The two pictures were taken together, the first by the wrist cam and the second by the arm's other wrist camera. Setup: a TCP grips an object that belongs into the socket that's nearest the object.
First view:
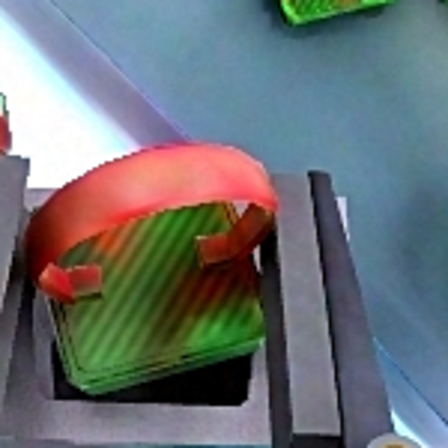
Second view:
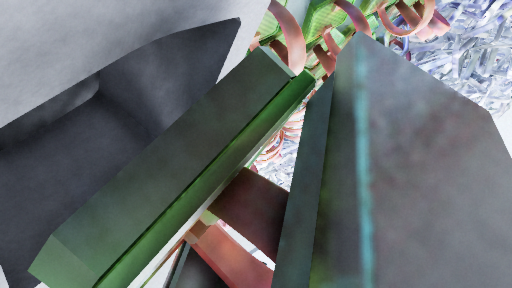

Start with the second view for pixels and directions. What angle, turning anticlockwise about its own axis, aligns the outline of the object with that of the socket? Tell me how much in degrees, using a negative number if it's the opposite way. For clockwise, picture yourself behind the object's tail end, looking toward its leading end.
-19

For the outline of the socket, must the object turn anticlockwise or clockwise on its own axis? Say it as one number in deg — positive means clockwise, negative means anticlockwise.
19

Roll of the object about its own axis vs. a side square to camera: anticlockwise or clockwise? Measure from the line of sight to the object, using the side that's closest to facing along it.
Clockwise

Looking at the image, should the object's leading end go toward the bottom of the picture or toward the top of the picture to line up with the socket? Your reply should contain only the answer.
Down

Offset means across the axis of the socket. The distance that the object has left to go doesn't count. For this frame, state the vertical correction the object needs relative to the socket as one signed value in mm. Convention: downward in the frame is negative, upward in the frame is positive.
-3 mm

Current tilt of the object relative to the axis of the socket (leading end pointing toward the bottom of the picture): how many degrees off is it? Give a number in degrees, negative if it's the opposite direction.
-1

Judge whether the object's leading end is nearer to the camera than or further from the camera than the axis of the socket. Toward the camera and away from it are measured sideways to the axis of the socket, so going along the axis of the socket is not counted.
Further

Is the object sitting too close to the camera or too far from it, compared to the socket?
Too far

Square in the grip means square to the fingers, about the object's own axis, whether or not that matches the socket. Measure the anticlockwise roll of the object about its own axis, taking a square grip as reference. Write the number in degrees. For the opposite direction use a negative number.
19

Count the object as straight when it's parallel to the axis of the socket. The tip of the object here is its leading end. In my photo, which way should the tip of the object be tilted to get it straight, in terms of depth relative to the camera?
Away from the camera
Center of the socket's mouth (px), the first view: [146, 309]
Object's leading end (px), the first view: [148, 287]
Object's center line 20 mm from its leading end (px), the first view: [151, 247]
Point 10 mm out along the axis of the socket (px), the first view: [144, 293]
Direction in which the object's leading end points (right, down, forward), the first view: [-0.11, 0.43, 0.89]
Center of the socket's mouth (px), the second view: [127, 161]
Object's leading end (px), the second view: [165, 173]
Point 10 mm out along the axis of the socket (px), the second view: [171, 200]
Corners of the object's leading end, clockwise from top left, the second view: [8, 266], [273, 27], [221, 140], [90, 274]
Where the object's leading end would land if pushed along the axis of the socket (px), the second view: [141, 153]
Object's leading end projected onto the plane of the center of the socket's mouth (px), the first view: [149, 296]

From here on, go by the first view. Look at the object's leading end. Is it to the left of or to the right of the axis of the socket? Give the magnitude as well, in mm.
1 mm right

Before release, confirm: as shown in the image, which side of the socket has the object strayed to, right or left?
Right
